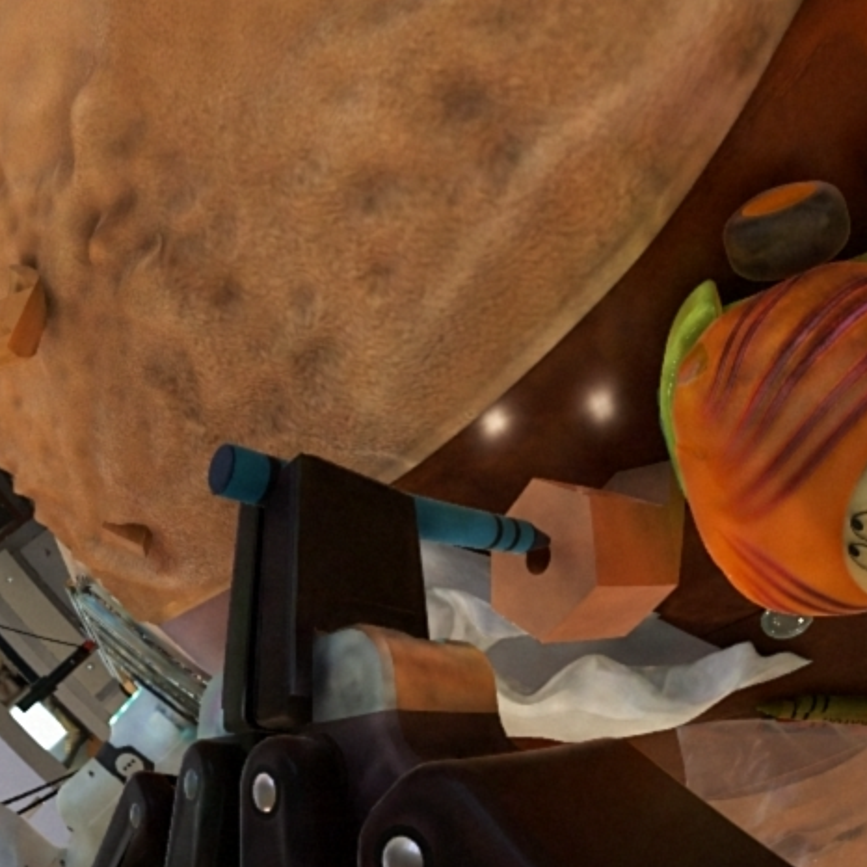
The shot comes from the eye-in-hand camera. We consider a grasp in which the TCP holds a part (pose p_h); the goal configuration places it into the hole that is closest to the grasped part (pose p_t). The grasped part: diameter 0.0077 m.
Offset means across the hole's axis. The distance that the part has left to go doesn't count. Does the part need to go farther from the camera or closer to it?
Farther from the camera, by 5 mm.
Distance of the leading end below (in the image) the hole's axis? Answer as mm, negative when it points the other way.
-4
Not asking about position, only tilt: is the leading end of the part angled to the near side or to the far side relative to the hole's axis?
far side
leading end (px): (547, 541)
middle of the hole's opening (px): (537, 557)
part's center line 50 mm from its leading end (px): (401, 514)
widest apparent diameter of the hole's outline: 36 px
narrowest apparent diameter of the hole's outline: 24 px
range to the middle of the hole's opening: 14.1 cm
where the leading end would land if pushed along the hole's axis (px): (553, 541)
